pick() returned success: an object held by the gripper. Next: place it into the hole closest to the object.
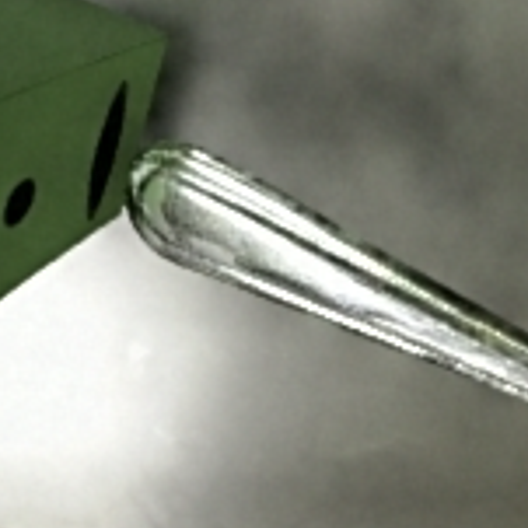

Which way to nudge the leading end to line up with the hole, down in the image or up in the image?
up
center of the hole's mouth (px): (106, 153)
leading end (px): (127, 176)
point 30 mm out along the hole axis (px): (249, 222)
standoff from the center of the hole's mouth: 6.0 mm
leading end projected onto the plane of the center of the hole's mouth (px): (100, 163)
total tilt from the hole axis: 0°
